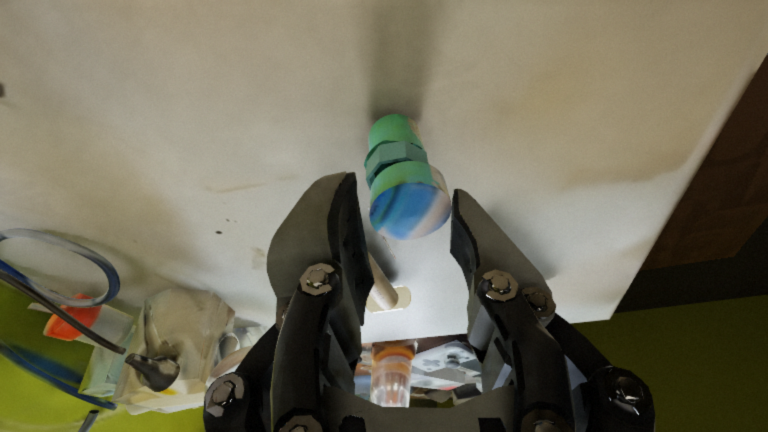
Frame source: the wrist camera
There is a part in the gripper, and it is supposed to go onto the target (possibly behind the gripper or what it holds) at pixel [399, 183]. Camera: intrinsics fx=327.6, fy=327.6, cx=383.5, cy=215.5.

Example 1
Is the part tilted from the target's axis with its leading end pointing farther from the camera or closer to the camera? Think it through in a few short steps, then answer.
Leading end at (407, 192)
10 mm back along its center line: (408, 209)
If it were straight, that would be at (408, 211)
The difference has a component of 1.5 px closer to the camera
At about 1.66 px/mm, that's 1.5 / 1.66 = 0.9 mm
Its back end leans asin(0.9 / 10) = 5° that way, so its leading end points farther from the camera
Answer: farther
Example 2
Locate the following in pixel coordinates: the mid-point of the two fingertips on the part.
(407, 195)
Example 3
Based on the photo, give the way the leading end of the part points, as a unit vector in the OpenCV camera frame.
[0.03, -0.71, 0.70]
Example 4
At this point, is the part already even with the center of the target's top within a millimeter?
no
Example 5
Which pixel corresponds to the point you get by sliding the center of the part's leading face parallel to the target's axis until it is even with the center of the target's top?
(406, 183)
